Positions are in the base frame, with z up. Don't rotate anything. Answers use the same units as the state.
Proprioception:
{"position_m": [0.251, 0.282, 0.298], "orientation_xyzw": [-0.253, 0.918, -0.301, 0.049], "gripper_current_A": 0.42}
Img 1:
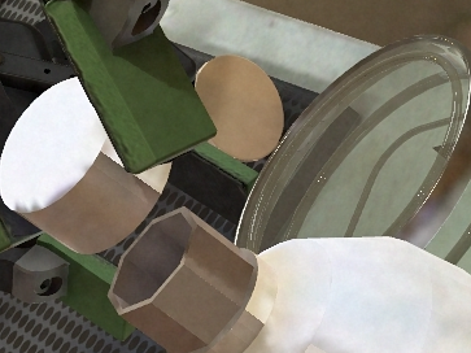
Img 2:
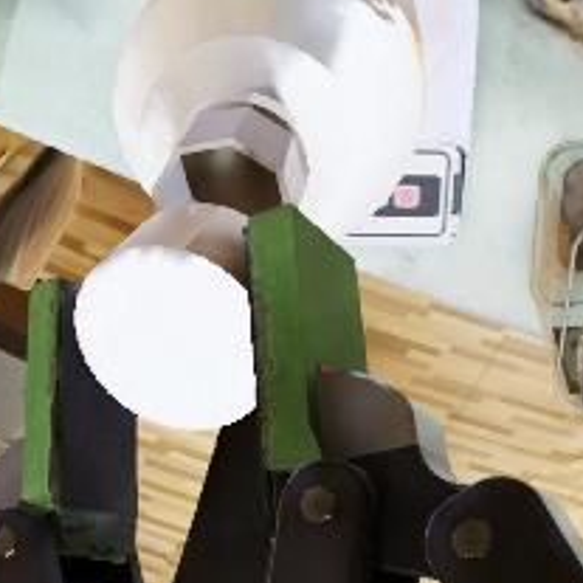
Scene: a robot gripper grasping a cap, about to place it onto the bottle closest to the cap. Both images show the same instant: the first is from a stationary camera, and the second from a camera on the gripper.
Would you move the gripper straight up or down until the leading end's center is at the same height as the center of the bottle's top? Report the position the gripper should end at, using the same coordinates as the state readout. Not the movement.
[0.251, 0.282, 0.283]
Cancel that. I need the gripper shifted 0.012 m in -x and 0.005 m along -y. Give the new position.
[0.239, 0.277, 0.298]
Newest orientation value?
[-0.253, 0.918, -0.301, 0.049]
